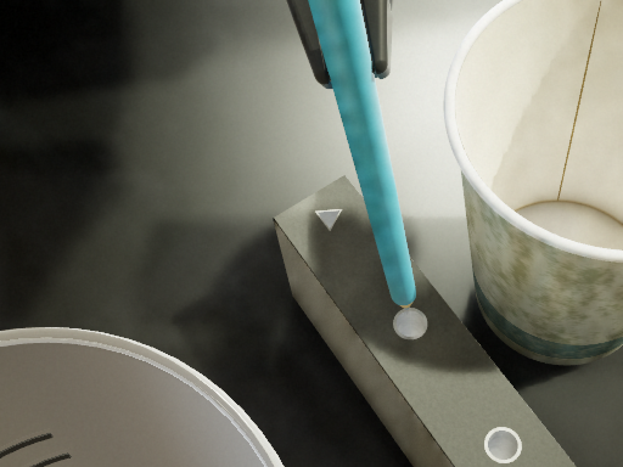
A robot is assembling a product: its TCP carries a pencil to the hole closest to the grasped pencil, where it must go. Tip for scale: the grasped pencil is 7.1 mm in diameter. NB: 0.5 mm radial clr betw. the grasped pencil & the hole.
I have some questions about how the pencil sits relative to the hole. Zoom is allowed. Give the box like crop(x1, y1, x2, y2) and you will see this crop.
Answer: crop(330, 230, 460, 360)
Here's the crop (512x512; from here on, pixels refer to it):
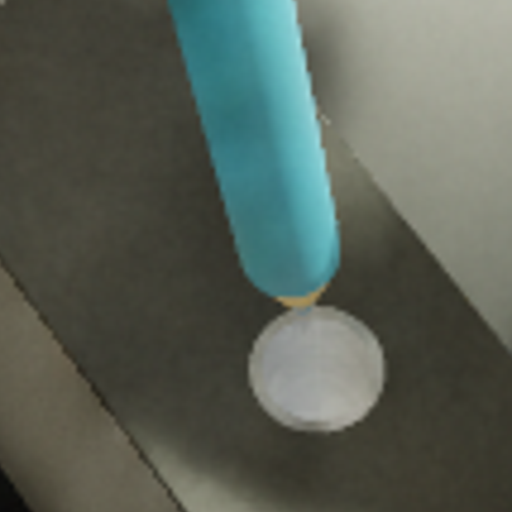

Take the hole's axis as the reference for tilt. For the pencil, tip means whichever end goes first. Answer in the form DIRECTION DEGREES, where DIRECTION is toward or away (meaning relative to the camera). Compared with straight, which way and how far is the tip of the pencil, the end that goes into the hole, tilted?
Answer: away 7

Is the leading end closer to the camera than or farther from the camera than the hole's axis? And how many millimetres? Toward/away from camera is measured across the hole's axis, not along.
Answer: 4 mm farther

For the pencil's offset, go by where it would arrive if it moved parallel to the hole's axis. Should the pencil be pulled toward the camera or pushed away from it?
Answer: pulled

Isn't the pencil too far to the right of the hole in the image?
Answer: No

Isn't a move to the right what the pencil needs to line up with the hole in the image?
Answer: Yes
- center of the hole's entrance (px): (316, 368)
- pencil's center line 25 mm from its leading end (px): (279, 205)
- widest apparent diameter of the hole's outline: 110 px
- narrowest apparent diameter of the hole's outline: 101 px
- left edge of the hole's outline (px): (261, 368)
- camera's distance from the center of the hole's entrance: 28.6 cm
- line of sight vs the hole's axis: 22°
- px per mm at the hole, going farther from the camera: 12.6
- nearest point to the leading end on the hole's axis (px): (316, 356)
